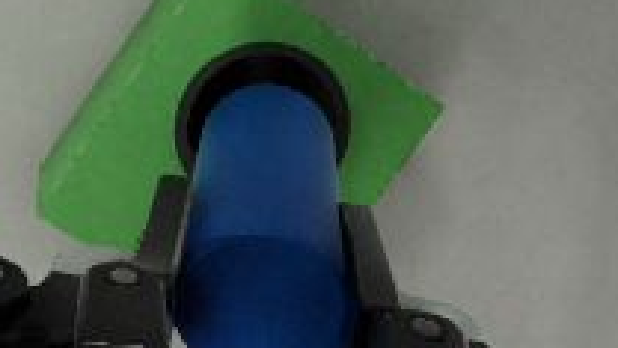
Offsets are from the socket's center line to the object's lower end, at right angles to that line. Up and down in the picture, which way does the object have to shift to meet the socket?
Up

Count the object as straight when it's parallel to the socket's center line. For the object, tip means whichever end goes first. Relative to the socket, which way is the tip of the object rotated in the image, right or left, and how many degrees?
Right, 14 degrees

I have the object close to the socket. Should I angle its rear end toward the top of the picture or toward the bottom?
Top

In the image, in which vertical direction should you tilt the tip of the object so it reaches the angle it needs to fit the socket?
Down

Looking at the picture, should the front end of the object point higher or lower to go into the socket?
lower
